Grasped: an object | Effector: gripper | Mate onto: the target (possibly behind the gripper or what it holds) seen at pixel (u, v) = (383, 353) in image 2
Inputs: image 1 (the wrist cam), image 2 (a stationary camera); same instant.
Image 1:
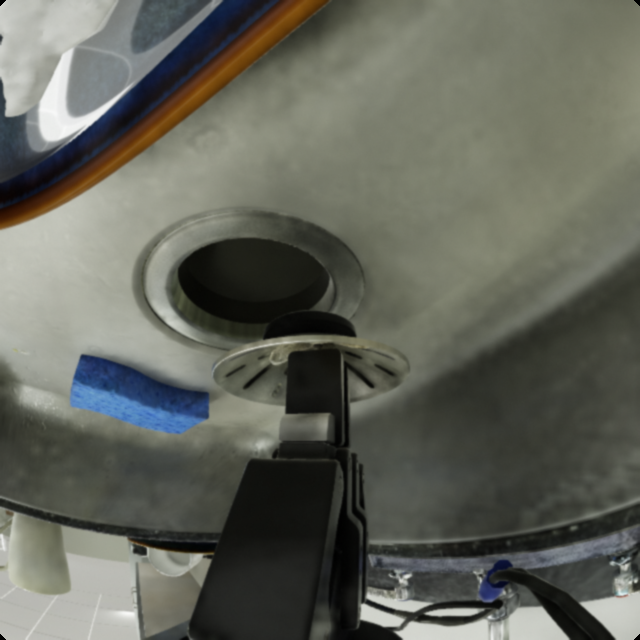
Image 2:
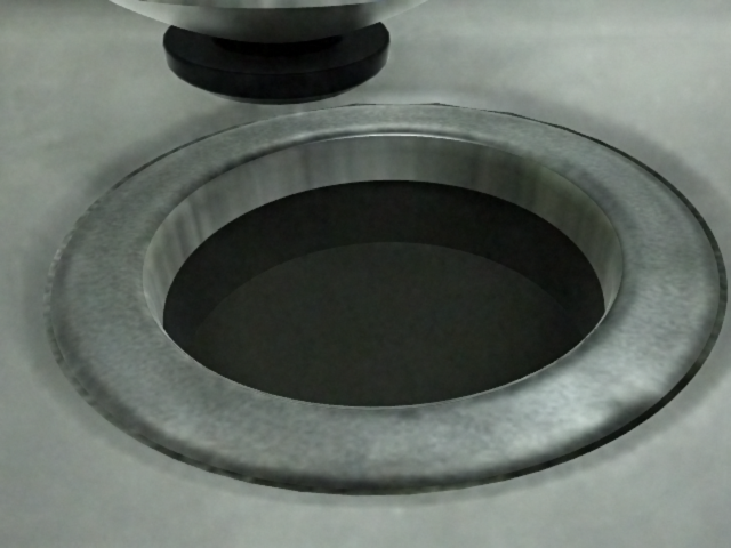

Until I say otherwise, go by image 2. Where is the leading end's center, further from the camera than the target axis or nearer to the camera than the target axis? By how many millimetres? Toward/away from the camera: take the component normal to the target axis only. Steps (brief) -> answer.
Image 2: leading end at (279, 68), target at (383, 353)
Image 1: leading end at (309, 329), target at (254, 258)
Let g be the gap along the axis, d the offset away from image 2's camera, and s the offset to the right in image 2
s ≈ -16.2 mm
In image 2 it looks 55.1 mm out along the axis: 0.74 g + 0.67 d + 0.05 s = 55.1
In image 1 it looks 26.6 mm across the axis (right is positive): 0.99 d - 0.16 s = 26.6
Solving: g = 53.6 mm, d = 24.3 mm
=> 24.3 mm further
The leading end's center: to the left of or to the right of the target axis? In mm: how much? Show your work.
Leading end at (279, 68), target at (383, 353)
Gap along the axis ≈ 53.4 mm
Pushed straight on, it lands at (305, 290)
Its miss has a component of 73.3 px to the left
Scale that way ≈ 4.52 px/mm
Offset = 73.3 / 4.52 = 16.2 mm
=> 16.2 mm left
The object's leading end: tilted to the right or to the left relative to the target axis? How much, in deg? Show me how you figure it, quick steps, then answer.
Leading end at (279, 68)
10 mm back along its center line: (277, 15)
If it were straight, that would be at (273, 15)
The difference has a component of 3.3 px to the right
At about 5.47 px/mm, that's 3.3 / 5.47 = 0.6 mm
Its tail end leans asin(0.6 / 10) = 3° that way, so its leading end points to the left
=> 3° left
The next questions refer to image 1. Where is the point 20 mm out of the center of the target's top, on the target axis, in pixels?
(253, 285)
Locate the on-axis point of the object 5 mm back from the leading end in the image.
(309, 339)
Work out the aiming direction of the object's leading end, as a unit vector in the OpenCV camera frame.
[-0.04, -0.87, 0.50]
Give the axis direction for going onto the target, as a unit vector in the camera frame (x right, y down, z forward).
[-0.08, -0.84, 0.53]
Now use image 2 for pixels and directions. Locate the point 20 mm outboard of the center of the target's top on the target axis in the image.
(381, 276)
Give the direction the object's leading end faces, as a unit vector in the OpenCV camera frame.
[-0.02, 0.80, 0.60]
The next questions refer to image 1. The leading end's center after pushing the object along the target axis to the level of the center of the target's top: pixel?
(303, 247)
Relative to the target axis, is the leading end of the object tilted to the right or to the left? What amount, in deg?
2° right
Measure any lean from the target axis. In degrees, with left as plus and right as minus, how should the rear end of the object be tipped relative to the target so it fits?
-2°
